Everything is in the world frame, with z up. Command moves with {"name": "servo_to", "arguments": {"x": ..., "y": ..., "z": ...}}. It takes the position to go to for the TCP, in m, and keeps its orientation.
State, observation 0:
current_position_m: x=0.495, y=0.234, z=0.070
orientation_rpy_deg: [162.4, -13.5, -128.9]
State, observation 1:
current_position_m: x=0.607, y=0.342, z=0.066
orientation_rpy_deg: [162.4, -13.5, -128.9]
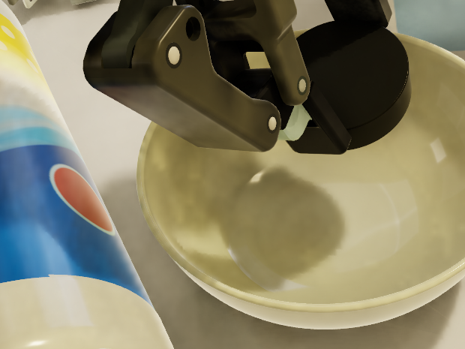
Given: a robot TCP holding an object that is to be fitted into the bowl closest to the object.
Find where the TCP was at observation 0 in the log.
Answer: x=0.495, y=0.234, z=0.070
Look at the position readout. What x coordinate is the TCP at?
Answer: 0.607 m
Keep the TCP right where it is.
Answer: {"name": "servo_to", "arguments": {"x": 0.607, "y": 0.342, "z": 0.066}}
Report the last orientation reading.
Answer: [162.4, -13.5, -128.9]
